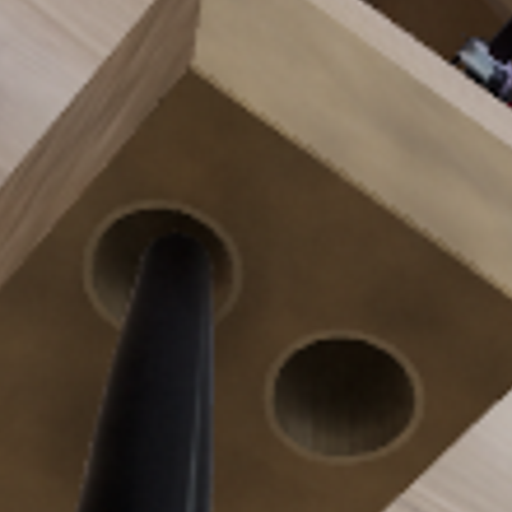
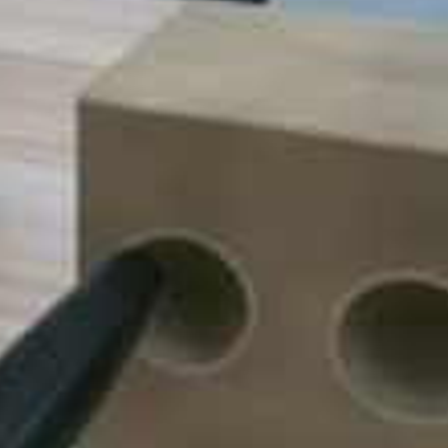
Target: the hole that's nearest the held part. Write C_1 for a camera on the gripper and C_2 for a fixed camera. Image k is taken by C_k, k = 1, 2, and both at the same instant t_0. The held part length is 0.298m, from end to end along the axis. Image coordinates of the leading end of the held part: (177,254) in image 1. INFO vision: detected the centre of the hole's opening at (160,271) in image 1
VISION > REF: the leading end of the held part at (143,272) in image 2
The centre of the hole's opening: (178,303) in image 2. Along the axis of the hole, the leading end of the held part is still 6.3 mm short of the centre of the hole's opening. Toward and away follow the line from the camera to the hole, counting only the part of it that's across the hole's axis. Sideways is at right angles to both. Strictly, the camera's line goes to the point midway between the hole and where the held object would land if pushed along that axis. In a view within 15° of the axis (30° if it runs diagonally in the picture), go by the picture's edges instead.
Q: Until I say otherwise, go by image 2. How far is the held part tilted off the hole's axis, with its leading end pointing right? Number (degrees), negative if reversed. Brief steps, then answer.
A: Leading end at (143,272)
20 mm back along its center line: (67,366)
If it were straight, that would be at (67,366)
The difference has a component of 0.6 px left
At about 10.9 px/mm, that's 0.6 / 10.9 = 0.1 mm
Its rear end leans asin(0.1 / 20) = 0° that way
Final answer: 0
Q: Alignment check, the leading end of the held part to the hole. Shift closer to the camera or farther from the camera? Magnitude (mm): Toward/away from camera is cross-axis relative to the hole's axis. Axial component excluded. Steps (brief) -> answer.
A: Image 2: leading end at (143,272), hole at (178,303)
Image 1: leading end at (177,254), hole at (160,271)
Let g be the gap along the axis, d the offset away from image 2's camera, and s the offset to the right in image 2
s ≈ -5.0 mm
In image 2 it looks -0.4 mm out along the axis: 0.56 g + 0.83 d + 0.03 s = -0.4
In image 1 it looks 1.5 mm across the axis (right is positive): -0.86 d + 0.51 s = 1.5
Solving: g = 6.5 mm, d = -4.7 mm
Final answer: 4.7 mm farther
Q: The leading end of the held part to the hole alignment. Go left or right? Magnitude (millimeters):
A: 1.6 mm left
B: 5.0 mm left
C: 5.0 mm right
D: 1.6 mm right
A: C
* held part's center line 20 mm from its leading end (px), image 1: (161,370)
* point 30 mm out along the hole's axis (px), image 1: (133,451)
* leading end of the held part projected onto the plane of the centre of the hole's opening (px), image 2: (163,247)
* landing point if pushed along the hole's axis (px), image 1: (181,222)
